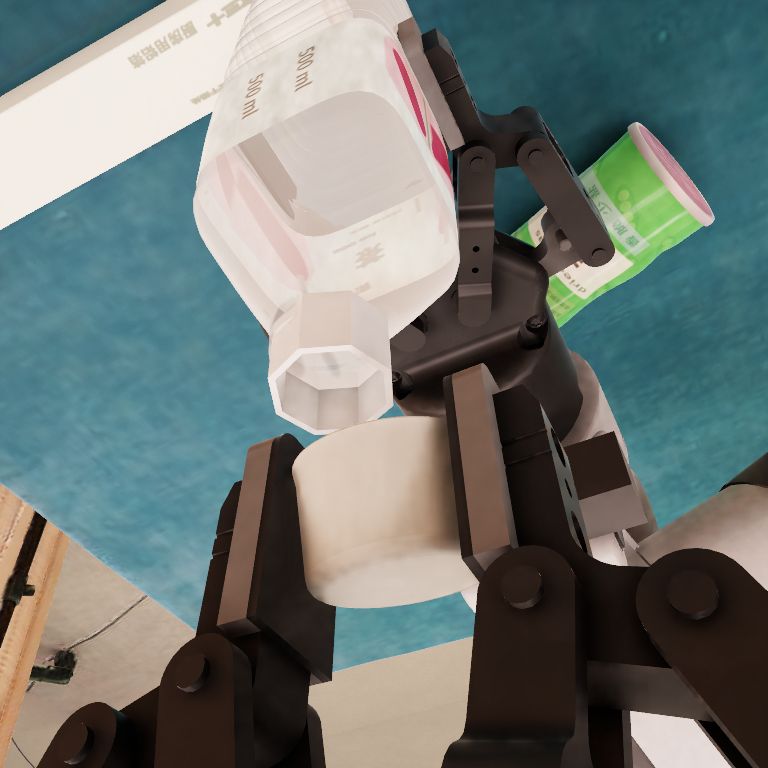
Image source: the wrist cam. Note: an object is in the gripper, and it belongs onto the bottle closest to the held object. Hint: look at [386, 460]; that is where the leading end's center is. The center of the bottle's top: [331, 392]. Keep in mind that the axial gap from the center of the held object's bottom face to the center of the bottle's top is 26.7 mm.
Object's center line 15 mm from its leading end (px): [400, 544]
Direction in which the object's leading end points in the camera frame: [-0.15, -0.86, 0.49]
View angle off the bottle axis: 44°
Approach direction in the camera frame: [-0.03, -0.69, 0.72]
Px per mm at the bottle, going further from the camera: 3.5
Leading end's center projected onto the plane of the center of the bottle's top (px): [382, 356]

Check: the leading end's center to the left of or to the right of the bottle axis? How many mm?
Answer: 10.1 mm right

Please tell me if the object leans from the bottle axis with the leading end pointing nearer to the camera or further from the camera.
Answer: Nearer

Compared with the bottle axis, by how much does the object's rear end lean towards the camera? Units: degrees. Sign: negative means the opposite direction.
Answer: -17

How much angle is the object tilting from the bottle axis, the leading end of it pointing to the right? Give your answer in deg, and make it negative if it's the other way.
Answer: -7

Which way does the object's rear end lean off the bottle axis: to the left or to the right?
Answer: Right

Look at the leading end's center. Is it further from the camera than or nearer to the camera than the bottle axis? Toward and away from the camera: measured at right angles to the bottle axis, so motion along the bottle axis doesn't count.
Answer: Nearer

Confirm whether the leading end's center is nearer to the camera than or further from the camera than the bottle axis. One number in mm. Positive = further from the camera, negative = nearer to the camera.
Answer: -9.8
